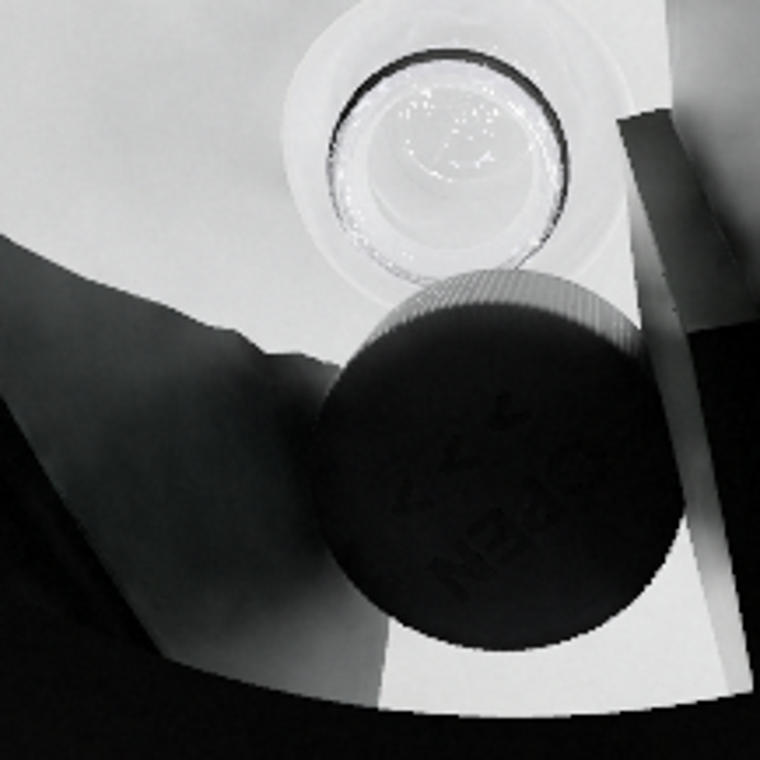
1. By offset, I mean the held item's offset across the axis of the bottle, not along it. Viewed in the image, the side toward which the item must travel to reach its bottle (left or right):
Left
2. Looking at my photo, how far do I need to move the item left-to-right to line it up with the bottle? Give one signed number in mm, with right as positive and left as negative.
-6.3 mm
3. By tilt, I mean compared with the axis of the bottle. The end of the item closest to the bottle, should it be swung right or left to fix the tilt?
It should be swung left.
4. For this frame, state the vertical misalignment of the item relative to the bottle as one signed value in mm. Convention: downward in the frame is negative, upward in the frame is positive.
-18.4 mm
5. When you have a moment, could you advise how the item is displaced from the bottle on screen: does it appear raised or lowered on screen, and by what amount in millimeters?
Lowered, 18.4 mm
